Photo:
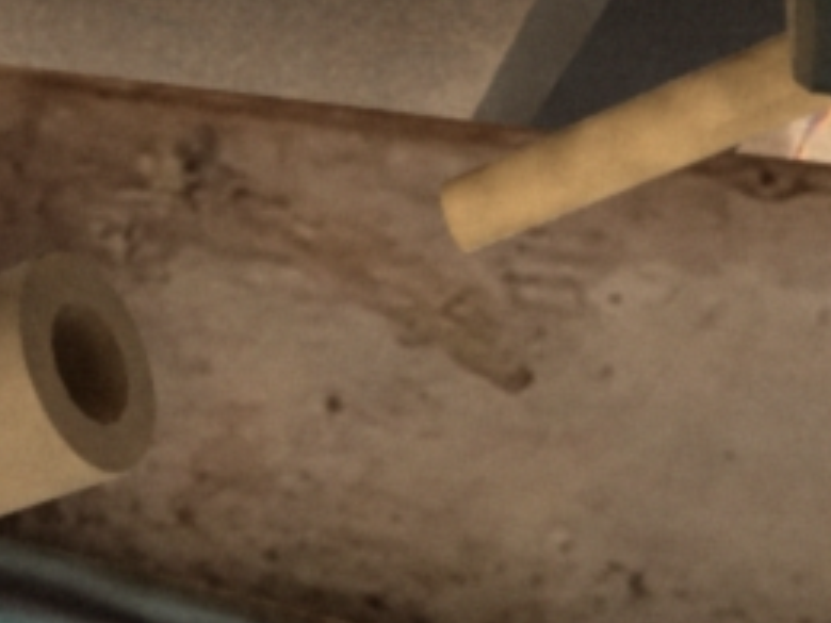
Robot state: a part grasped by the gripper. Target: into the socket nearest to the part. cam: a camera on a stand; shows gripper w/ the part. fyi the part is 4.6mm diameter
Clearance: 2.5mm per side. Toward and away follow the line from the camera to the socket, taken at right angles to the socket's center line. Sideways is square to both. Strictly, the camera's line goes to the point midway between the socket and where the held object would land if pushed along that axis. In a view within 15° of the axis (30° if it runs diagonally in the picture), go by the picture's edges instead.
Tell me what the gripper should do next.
It's lined up and straight, so slide it straight in.

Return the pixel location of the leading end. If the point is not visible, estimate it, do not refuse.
x=456, y=217

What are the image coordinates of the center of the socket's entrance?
x=91, y=362

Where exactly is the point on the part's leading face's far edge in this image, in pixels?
x=465, y=213

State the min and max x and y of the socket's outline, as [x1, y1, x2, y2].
[51, 300, 128, 425]

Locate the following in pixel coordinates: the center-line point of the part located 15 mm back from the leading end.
x=726, y=103

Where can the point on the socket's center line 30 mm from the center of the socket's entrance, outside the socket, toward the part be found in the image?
x=498, y=201

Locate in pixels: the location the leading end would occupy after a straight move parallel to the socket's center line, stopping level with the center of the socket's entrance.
x=91, y=362
